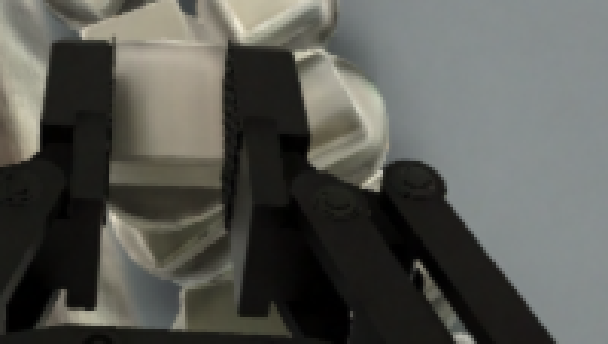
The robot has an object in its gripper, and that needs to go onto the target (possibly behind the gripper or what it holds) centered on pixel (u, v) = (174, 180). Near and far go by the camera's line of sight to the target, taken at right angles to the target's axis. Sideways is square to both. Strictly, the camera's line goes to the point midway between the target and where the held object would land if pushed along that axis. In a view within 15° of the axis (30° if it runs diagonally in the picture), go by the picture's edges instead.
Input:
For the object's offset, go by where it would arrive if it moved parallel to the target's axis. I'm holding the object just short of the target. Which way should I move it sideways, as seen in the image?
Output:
Right.
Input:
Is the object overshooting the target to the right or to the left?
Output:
left
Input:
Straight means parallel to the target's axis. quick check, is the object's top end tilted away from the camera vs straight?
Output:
no
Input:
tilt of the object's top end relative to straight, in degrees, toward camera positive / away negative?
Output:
+6.6°
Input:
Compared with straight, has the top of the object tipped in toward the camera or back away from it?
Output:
It has tipped 6.6 degrees in toward the camera.
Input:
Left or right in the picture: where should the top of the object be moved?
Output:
Left
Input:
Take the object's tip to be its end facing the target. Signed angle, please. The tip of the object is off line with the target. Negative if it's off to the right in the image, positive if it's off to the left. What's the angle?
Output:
11.2°
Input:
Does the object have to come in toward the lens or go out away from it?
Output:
out
